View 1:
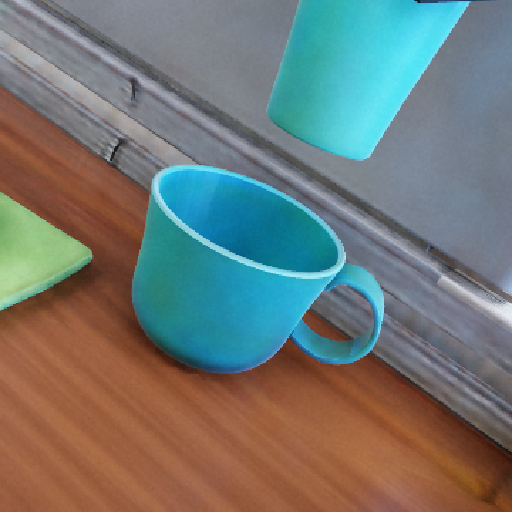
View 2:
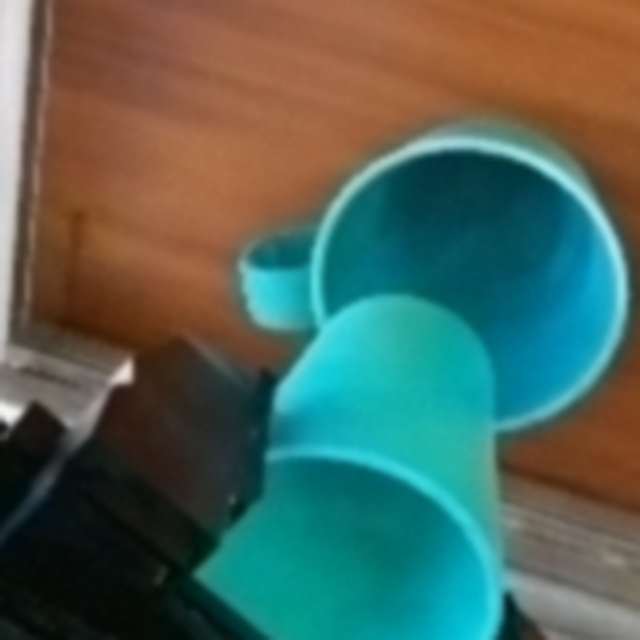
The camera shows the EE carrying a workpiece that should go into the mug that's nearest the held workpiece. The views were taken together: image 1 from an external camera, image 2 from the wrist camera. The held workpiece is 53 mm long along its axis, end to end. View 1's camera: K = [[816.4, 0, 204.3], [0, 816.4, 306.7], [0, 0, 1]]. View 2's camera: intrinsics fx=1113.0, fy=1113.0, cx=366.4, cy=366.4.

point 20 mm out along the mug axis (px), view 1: (279, 151)
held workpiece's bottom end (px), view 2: (401, 374)
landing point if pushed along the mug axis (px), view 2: (428, 307)
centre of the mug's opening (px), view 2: (464, 296)
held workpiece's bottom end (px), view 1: (316, 135)
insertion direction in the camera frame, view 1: [-0.36, 0.80, 0.49]
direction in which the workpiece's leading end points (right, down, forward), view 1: [-0.36, 0.82, 0.44]
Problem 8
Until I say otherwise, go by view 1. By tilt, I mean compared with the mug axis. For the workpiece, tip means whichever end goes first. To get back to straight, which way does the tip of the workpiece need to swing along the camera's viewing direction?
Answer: Away from the camera
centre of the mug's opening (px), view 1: (251, 215)
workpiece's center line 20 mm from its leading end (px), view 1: (349, 63)
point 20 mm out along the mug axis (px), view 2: (449, 343)
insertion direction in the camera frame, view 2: [0.20, -0.44, 0.87]
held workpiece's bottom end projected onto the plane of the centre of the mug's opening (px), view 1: (274, 224)
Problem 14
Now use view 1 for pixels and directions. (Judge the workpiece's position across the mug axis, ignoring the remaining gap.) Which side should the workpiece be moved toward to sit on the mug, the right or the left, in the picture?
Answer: left
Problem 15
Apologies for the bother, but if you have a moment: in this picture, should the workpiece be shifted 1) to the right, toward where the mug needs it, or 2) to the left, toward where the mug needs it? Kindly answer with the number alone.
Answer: 2
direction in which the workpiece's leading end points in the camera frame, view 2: [0.19, -0.49, 0.85]
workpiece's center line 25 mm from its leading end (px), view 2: (374, 460)
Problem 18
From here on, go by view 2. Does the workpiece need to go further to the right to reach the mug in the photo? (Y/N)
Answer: Y
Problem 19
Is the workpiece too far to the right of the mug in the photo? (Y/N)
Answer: N
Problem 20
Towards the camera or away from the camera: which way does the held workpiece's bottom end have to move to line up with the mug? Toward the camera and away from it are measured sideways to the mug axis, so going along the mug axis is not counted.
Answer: towards
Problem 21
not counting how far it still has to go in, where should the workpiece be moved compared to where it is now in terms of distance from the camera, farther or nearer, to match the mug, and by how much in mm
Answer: nearer, 4 mm
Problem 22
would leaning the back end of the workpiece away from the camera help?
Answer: no
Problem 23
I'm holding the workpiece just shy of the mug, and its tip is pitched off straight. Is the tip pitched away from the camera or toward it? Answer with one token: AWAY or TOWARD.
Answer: TOWARD
